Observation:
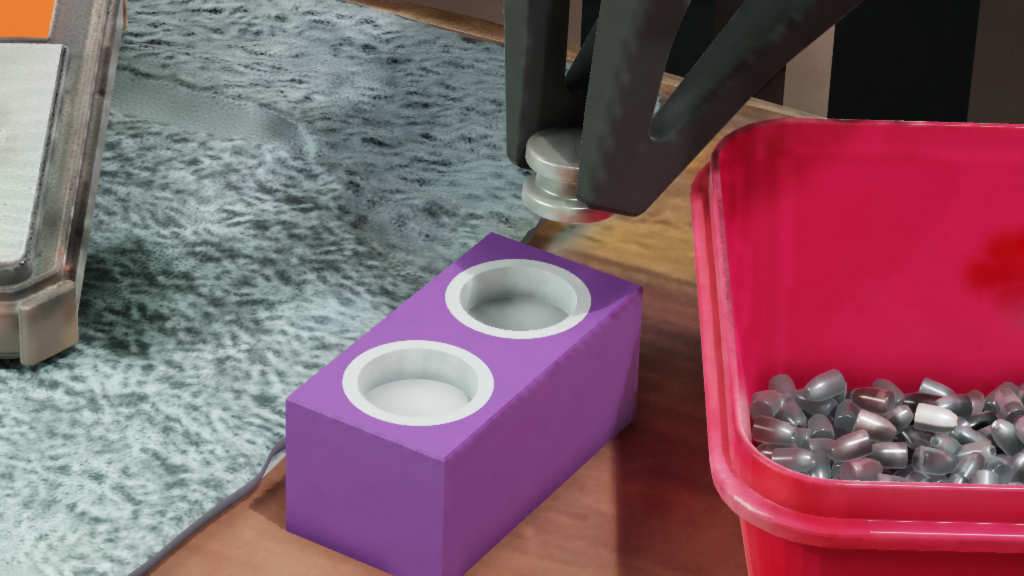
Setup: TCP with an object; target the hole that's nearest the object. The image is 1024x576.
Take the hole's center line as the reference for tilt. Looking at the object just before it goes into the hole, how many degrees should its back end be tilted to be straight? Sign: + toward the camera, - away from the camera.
+6°

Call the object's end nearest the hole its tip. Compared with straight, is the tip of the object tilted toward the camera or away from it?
The tip is tilted 6° toward the camera.

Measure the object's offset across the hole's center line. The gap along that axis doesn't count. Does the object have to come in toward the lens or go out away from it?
out

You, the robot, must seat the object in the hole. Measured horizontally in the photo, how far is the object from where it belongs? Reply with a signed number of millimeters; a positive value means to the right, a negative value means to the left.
+8.5 mm

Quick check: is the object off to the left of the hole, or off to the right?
It's off to the right.

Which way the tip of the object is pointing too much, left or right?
It points too much to the left.

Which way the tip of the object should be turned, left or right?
It should be turned to the right.
